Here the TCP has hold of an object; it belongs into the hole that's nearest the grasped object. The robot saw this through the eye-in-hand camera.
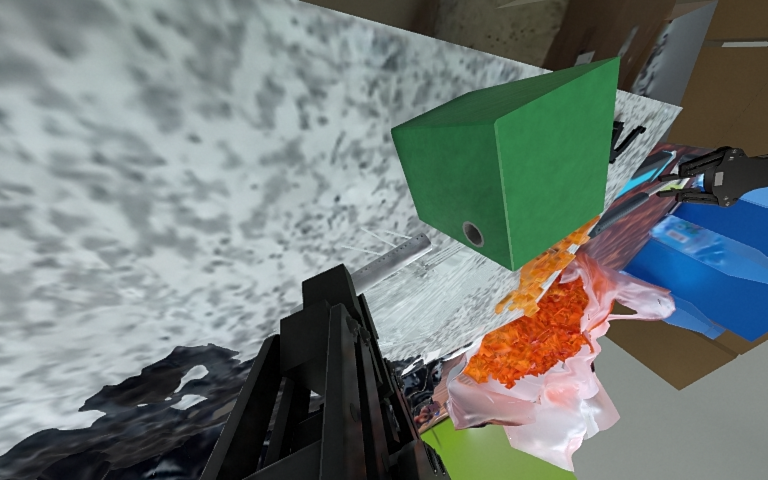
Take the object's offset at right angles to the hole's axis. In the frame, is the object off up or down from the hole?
up

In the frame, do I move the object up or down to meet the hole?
down

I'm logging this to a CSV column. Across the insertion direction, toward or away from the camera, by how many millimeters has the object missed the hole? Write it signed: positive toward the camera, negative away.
-5.6
